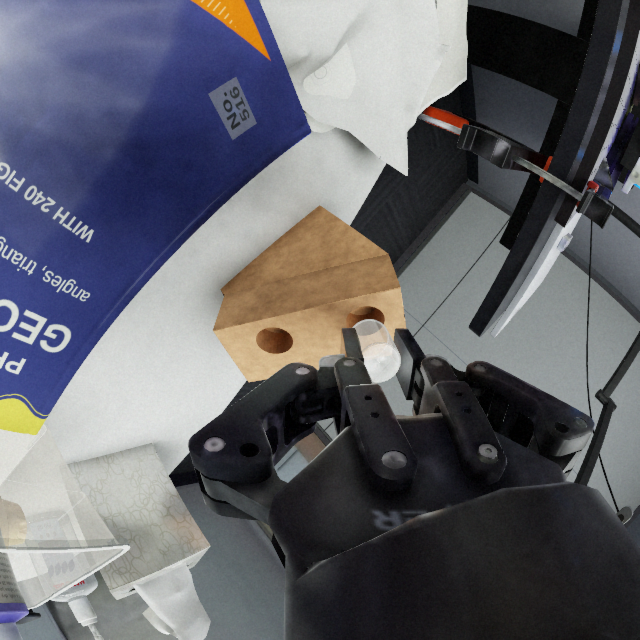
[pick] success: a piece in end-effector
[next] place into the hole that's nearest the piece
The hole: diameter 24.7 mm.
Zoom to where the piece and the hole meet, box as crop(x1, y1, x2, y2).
crop(270, 270, 430, 430)
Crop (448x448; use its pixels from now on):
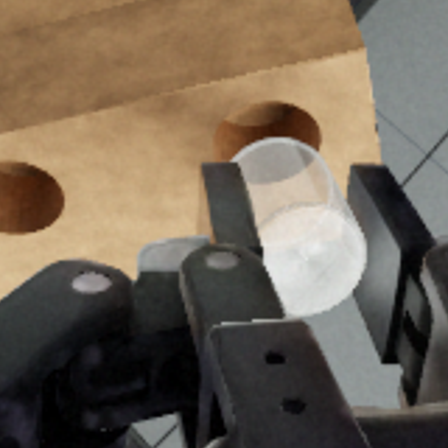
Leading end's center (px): [276, 192]
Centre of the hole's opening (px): [266, 144]
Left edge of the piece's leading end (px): [219, 204]
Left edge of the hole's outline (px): [212, 154]
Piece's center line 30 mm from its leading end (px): [302, 251]
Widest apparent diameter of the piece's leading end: 116 px
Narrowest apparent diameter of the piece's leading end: 107 px
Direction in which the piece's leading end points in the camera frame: [-0.01, -0.29, 0.96]
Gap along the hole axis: 17.5 mm
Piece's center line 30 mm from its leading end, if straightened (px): [294, 307]
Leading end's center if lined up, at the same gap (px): [276, 200]
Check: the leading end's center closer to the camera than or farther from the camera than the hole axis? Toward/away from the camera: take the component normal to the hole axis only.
Closer
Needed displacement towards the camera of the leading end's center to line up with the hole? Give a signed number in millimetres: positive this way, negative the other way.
-2.2
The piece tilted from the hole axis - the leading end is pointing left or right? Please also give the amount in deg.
Left, 5.3 deg
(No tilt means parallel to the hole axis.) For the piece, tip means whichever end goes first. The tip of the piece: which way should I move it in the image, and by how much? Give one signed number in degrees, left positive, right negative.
-5.3°
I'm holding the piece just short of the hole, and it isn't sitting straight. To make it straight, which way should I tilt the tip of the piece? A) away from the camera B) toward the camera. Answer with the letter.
B
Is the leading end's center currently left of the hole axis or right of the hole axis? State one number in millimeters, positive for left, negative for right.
-0.3
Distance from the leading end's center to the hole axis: 2.2 mm
